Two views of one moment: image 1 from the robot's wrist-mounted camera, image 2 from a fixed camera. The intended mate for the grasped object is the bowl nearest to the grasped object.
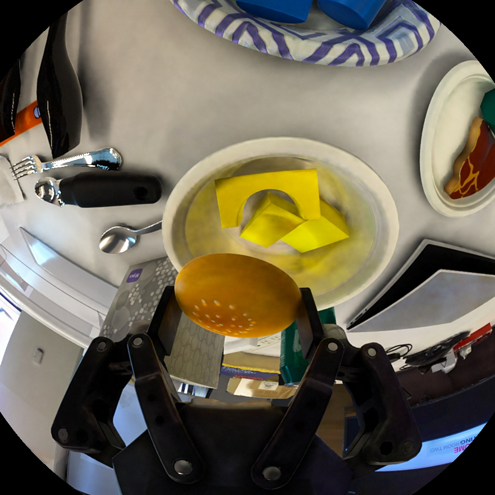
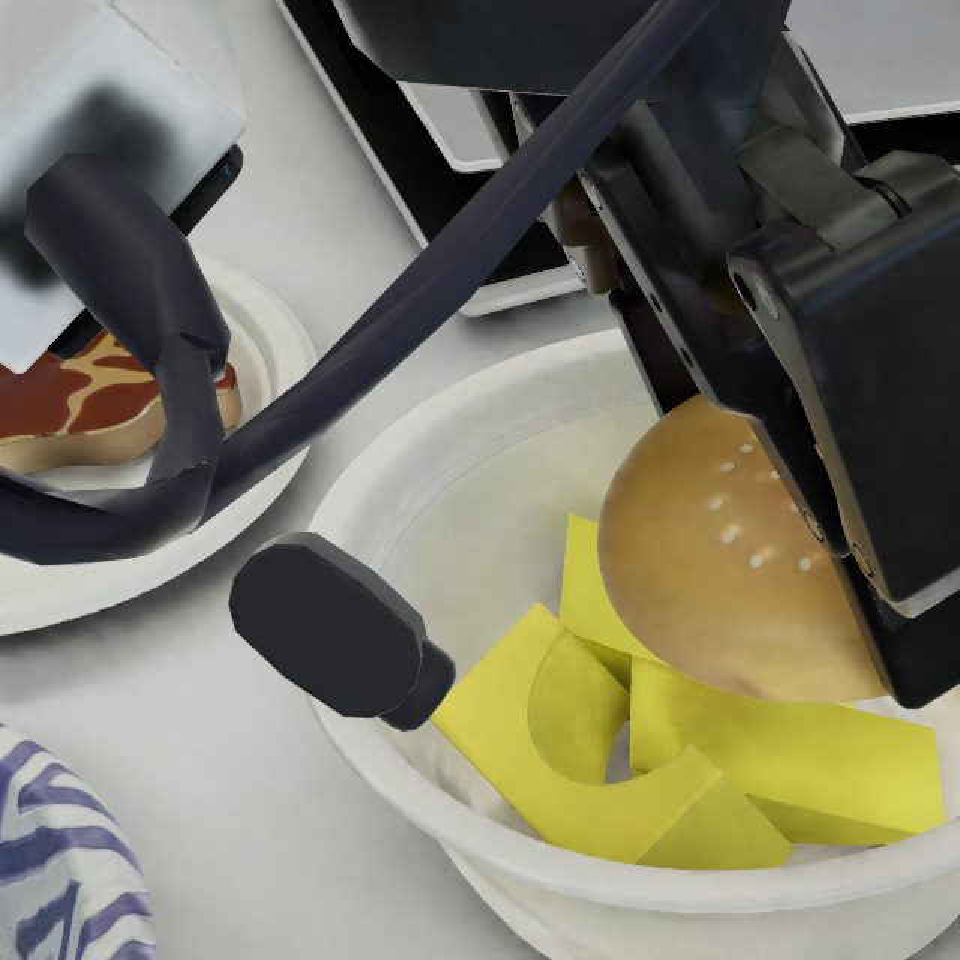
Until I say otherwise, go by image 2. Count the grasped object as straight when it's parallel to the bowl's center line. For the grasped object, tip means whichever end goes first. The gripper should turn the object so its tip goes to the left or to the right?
So the tip goes to the left.
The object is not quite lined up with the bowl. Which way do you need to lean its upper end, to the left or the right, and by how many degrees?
To the right, 2°
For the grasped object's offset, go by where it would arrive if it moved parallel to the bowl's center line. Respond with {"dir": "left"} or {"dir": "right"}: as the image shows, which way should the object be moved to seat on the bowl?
{"dir": "left"}
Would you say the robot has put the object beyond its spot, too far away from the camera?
No
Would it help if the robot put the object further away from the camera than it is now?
Yes
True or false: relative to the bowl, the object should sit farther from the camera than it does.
True
